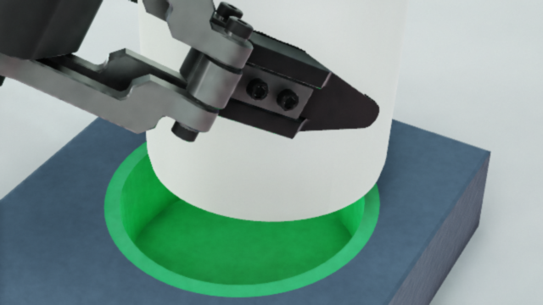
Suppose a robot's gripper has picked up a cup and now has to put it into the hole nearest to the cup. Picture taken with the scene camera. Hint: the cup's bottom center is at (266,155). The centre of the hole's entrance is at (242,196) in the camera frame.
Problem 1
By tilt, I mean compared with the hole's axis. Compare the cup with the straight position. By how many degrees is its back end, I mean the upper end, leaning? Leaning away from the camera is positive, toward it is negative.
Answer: +6.5°

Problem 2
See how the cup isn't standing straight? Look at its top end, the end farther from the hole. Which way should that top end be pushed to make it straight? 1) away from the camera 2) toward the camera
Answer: 2

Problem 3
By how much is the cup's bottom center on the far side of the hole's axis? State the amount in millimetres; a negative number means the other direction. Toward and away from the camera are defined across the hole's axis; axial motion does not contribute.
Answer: +6.5

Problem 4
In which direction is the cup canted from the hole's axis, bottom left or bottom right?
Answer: Left
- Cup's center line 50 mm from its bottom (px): (272,14)
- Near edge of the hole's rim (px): (242,285)
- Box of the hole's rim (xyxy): [120, 122, 364, 284]
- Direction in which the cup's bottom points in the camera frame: [-0.04, 0.84, 0.54]

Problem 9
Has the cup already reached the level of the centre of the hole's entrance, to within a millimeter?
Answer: No
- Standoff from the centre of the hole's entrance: 11.5 mm
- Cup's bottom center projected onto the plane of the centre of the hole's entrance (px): (266,183)
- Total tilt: 6.9°
